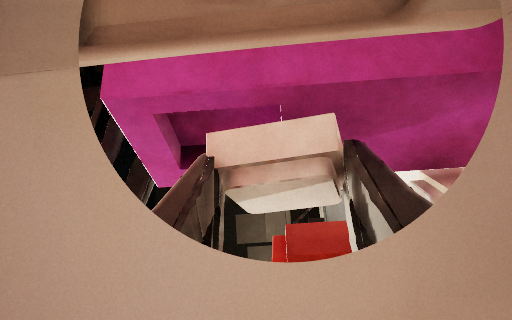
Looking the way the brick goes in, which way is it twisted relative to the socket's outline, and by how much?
Counterclockwise, 11°
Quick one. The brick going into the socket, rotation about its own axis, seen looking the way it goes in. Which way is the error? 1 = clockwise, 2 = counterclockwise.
2
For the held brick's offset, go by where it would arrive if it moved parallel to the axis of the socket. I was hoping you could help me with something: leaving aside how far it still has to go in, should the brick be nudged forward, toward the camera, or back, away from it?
back
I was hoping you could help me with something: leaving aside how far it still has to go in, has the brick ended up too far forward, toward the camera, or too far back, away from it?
forward
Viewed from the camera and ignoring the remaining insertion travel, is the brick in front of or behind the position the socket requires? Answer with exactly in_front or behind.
in_front
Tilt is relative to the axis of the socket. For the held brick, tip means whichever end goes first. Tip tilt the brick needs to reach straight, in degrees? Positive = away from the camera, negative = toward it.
+6°
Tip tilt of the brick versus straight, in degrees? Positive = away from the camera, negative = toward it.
-6°
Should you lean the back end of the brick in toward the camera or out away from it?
toward
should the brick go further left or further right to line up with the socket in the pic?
further left
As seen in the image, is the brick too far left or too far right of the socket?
Too far right
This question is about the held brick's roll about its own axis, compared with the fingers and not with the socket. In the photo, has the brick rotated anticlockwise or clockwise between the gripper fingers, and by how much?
It has rotated 9° anticlockwise between the fingers.
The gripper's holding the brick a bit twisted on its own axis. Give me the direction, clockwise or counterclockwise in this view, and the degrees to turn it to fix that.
Clockwise, 9°
